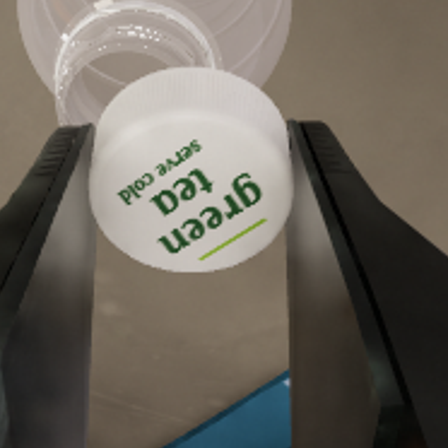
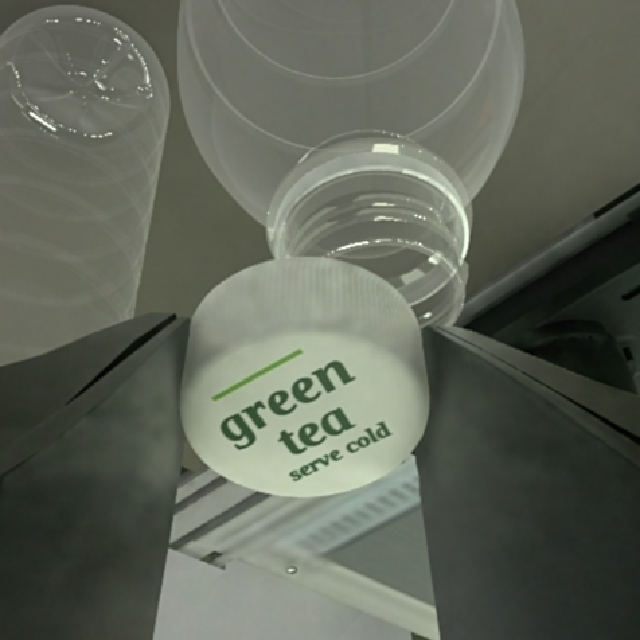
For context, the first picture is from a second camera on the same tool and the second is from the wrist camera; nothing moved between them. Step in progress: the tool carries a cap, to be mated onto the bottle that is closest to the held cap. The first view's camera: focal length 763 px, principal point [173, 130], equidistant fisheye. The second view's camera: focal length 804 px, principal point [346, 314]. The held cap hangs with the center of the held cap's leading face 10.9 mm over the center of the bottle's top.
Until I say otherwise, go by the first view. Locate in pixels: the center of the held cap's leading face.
[191, 151]

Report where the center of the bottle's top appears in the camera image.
[128, 112]

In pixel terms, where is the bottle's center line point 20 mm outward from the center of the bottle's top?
[115, 171]

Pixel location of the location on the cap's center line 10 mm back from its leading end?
[191, 191]

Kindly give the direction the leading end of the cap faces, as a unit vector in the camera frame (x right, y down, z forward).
[0.02, -0.55, 0.84]

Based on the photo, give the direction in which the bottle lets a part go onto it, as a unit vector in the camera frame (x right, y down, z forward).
[0.04, -0.45, 0.89]

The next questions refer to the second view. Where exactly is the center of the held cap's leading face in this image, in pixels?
[304, 352]

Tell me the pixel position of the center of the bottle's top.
[378, 304]

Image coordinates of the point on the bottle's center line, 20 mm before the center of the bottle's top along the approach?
[392, 417]

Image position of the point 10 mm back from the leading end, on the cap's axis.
[305, 407]

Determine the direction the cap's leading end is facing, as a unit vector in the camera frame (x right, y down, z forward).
[-0.05, -0.63, 0.78]

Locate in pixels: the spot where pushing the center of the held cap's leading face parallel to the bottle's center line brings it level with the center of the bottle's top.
[303, 293]

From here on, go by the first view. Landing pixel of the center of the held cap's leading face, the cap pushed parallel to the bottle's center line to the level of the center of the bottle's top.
[193, 121]

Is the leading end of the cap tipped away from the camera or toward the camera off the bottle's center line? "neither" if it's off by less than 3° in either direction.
Toward

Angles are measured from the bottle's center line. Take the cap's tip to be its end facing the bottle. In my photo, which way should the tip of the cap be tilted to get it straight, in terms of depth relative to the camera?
Away from the camera

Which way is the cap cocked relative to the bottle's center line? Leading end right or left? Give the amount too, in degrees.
Left, 2°

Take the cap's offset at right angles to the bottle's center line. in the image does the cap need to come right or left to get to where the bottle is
left

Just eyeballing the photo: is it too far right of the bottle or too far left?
It's too far right.

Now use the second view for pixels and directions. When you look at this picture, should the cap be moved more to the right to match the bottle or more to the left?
right
